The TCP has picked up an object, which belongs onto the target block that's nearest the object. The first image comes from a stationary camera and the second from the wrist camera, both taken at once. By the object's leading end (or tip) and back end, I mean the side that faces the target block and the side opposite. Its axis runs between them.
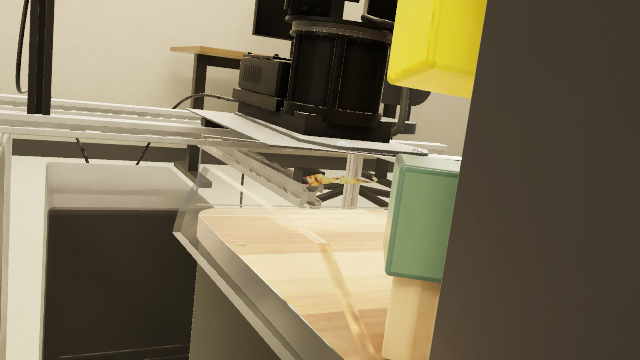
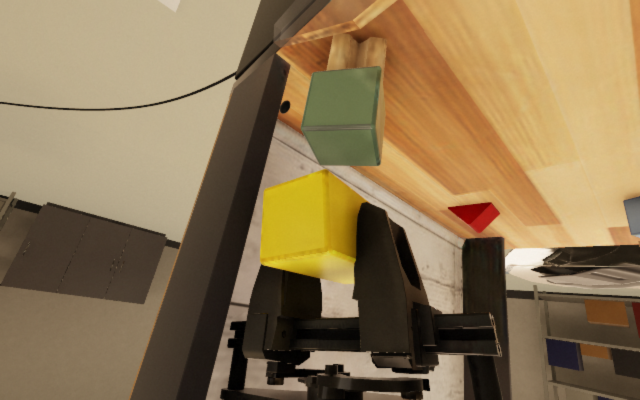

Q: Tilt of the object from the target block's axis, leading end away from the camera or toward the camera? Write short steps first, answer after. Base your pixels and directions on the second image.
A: Leading end at (335, 205)
20 mm back along its center line: (337, 251)
If it were straight, that would be at (329, 251)
The difference has a component of 0.5 px toward the camera
At about 0.5 px/mm, that's 0.5 / 0.5 = 1.0 mm
Its back end leans asin(1.0 / 20) = 3° that way, so its leading end points away from the camera
Answer: away

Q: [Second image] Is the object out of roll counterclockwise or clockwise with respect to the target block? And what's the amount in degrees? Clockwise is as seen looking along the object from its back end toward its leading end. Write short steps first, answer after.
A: Across its leading end, its midline runs from (309, 212) to (365, 197)
Matched to the target block, that would run from (304, 208) to (368, 201)
So it's rolled about 19° counterclockwise
Answer: counterclockwise, 19°

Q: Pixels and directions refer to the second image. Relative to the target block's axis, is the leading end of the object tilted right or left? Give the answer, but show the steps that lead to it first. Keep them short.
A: Leading end at (335, 205)
20 mm back along its center line: (337, 251)
If it were straight, that would be at (329, 251)
The difference has a component of 8.3 px right
At about 2.49 px/mm, that's 8.3 / 2.49 = 3.3 mm
Its back end leans asin(3.3 / 20) = 9° that way, so its leading end points left
Answer: left

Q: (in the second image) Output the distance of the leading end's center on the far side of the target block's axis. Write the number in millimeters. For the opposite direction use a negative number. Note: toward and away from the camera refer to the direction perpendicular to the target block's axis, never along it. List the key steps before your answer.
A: The second image: leading end at (335, 205), target block at (342, 149)
The first image: leading end at (510, 96), target block at (451, 164)
Let g be the gap along the axis, d the offset away from the second image's camera, and s the offset to the right in the second image
s ≈ 0.7 mm
In the second image it looks 23.7 mm out along the axis: 0.85 g + 0.52 d = 23.7
In the first image it looks 12.3 mm across the axis (right is positive): 0.99 d + 0.12 s = 12.3
Solving: g = 20.3 mm, d = 12.3 mm
Answer: +12.3
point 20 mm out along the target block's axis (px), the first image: (463, 91)
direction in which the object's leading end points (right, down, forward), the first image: [-0.13, 0.99, -0.01]
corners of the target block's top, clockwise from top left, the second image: (298, 128), (375, 127), (380, 167), (317, 166)
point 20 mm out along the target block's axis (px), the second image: (335, 193)
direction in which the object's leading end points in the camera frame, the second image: [-0.01, -0.91, 0.41]
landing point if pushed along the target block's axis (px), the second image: (342, 163)
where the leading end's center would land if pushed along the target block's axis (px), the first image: (497, 171)
